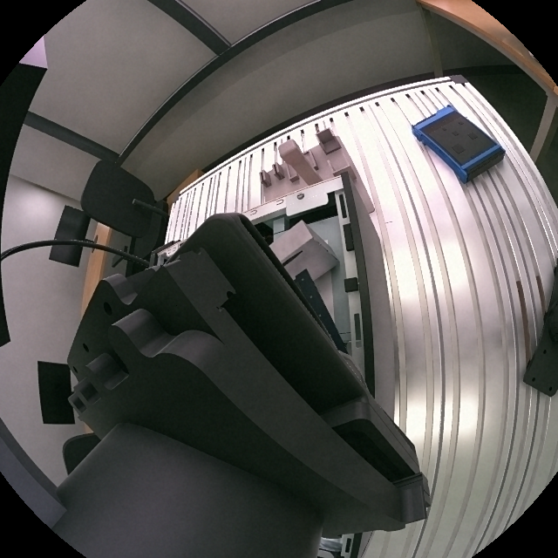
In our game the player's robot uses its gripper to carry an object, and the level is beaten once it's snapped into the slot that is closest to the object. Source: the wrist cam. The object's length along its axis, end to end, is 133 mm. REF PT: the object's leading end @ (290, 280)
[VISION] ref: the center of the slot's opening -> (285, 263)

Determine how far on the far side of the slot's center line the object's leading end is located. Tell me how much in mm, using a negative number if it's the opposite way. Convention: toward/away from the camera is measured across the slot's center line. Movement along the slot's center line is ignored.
6.2

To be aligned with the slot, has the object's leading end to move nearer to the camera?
yes
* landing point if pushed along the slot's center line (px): (284, 268)

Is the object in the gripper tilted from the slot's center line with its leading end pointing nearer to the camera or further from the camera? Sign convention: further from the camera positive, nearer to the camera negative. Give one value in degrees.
0
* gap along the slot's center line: 10.9 mm

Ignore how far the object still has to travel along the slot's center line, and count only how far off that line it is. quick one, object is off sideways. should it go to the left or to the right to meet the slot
to the right

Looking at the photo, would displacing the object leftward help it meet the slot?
No
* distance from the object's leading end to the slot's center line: 6.6 mm
